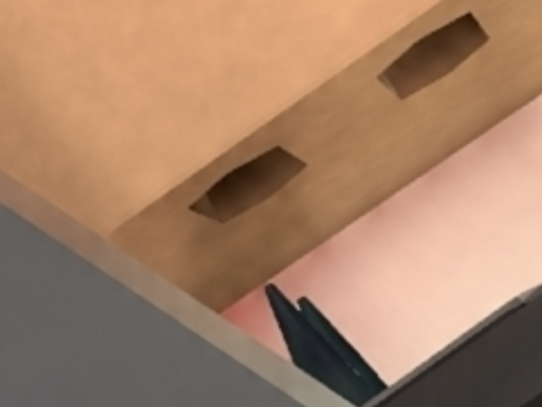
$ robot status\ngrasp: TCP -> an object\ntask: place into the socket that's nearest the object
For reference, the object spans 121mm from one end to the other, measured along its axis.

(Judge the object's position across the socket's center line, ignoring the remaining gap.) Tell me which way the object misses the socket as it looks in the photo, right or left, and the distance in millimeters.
Left, 2 millimeters
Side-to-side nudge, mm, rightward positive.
2 mm
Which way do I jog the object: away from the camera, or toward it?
away
